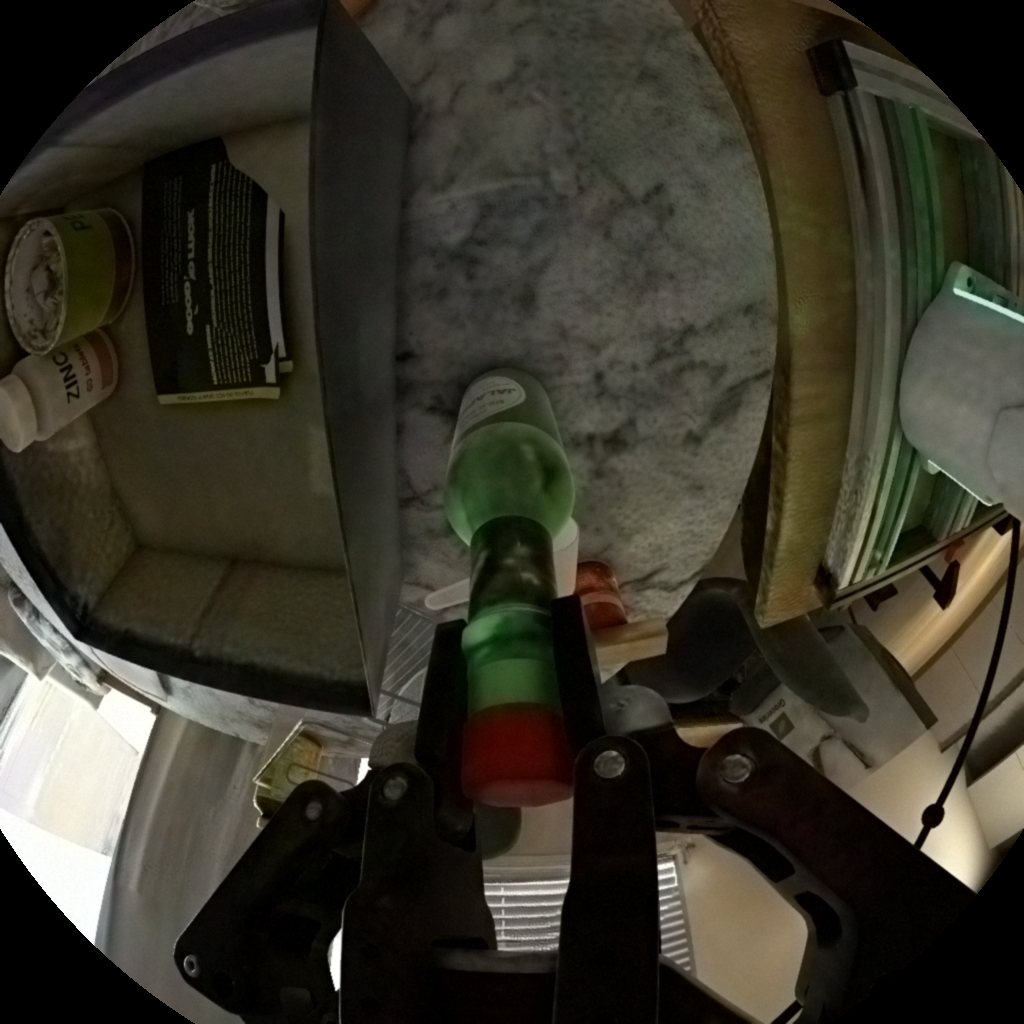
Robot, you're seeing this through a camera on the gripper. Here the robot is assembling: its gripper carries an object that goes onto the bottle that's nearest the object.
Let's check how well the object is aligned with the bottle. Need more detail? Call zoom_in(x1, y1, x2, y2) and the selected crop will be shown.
zoom_in(390, 600, 600, 810)
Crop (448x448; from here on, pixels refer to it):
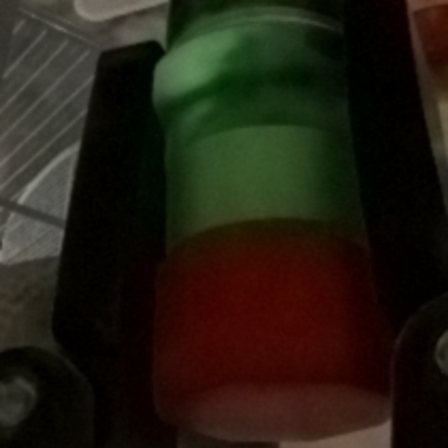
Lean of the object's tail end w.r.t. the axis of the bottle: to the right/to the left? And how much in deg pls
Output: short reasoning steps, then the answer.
Leading end at (277, 288)
10 mm back along its center line: (280, 381)
If it were straight, that would be at (281, 382)
The difference has a component of 1.5 px to the left
At about 10.93 px/mm, that's 1.5 / 10.93 = 0.1 mm
Its tail end leans asin(0.1 / 10) = 1° that way, so its leading end points to the right
So: Left, 1 degree
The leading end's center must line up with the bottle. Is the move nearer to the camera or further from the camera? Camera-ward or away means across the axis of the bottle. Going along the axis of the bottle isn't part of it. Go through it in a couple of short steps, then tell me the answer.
Leading end at (277, 288), bottle at (274, 267)
Gap along the axis ≈ 3.2 mm
Pushed straight on, it lands at (275, 259)
Its miss has a component of 7.2 px nearer to the camera
Scale that way ≈ 4.04 px/mm
Offset = 7.2 / 4.04 = 1.8 mm
So: Further
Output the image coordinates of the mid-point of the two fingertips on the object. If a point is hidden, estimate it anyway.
(270, 74)
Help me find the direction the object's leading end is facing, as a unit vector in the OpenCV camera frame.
[-0.02, -0.57, 0.82]
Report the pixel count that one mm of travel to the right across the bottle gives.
9.9
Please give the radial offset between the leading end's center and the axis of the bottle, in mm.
1.8 mm
